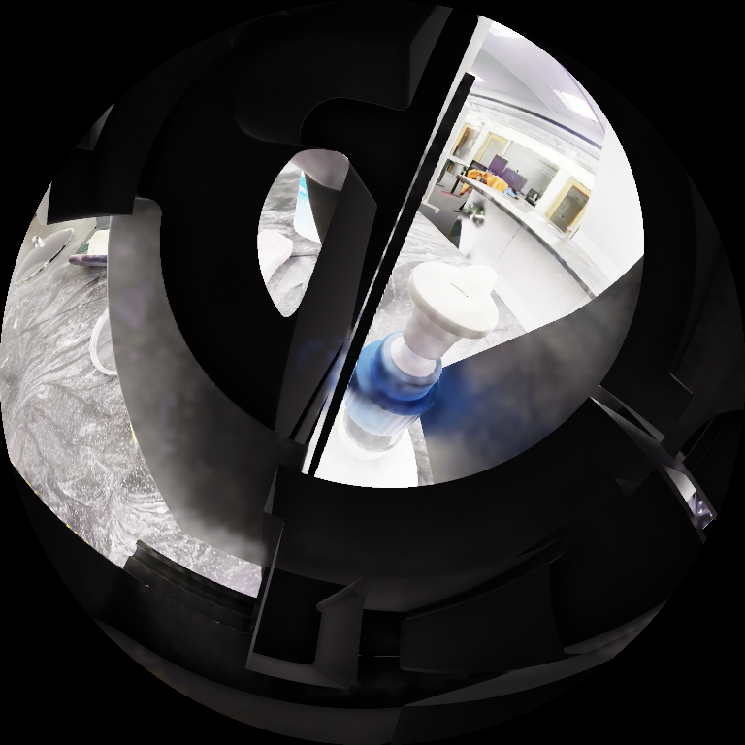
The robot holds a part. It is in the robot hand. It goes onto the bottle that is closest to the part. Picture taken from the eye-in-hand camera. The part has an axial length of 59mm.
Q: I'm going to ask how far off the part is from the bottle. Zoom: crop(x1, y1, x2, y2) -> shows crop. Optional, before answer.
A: crop(270, 220, 500, 450)
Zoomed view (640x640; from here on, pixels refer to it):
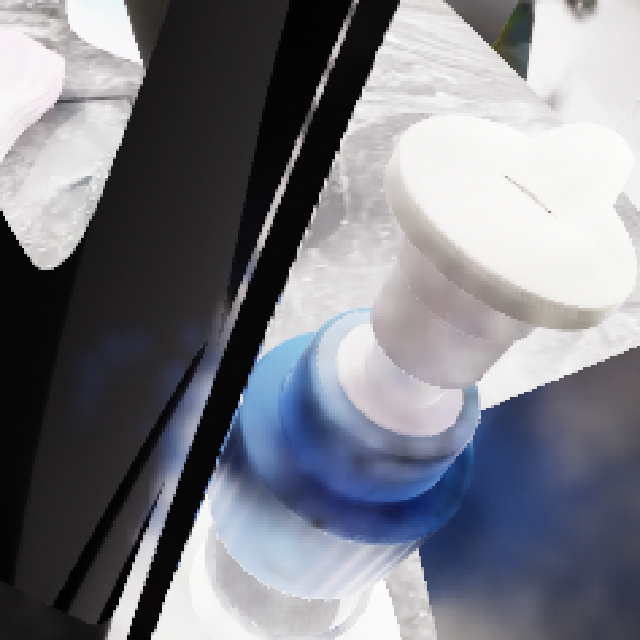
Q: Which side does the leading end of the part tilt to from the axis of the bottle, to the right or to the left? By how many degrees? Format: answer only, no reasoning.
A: 0°
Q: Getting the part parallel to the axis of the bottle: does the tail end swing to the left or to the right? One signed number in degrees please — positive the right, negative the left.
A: 0
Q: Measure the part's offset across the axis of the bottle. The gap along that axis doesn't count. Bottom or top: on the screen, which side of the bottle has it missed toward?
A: top
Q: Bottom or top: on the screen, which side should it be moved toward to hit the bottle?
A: bottom
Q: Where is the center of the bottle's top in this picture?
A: (292, 560)
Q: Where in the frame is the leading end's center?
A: (311, 501)
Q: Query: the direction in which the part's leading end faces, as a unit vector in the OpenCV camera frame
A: [-0.28, 0.52, 0.81]
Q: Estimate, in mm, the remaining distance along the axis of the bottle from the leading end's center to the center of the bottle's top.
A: 7 mm
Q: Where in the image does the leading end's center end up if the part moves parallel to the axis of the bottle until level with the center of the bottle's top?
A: (295, 522)
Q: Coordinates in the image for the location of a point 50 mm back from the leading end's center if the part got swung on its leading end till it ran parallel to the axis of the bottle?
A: (483, 259)
